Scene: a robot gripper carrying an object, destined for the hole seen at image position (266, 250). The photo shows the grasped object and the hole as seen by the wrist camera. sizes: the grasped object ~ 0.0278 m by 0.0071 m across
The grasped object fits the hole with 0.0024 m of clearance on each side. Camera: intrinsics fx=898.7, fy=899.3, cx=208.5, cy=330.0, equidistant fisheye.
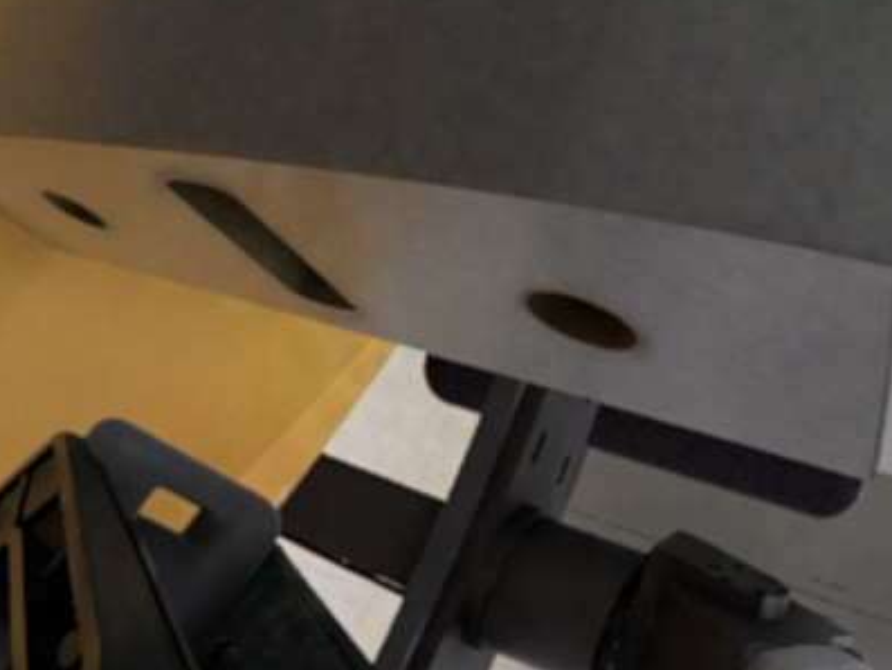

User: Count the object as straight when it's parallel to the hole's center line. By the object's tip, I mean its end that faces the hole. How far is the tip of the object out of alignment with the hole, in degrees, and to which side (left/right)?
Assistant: 10.1 degrees, right
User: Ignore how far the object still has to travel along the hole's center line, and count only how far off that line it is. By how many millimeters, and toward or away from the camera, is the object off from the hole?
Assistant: 18 mm toward the camera.
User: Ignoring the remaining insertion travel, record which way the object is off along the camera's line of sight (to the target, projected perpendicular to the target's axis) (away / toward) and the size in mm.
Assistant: Toward, 18 mm
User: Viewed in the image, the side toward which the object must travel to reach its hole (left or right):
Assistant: Left
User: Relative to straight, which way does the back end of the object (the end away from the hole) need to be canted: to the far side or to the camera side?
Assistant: Camera side
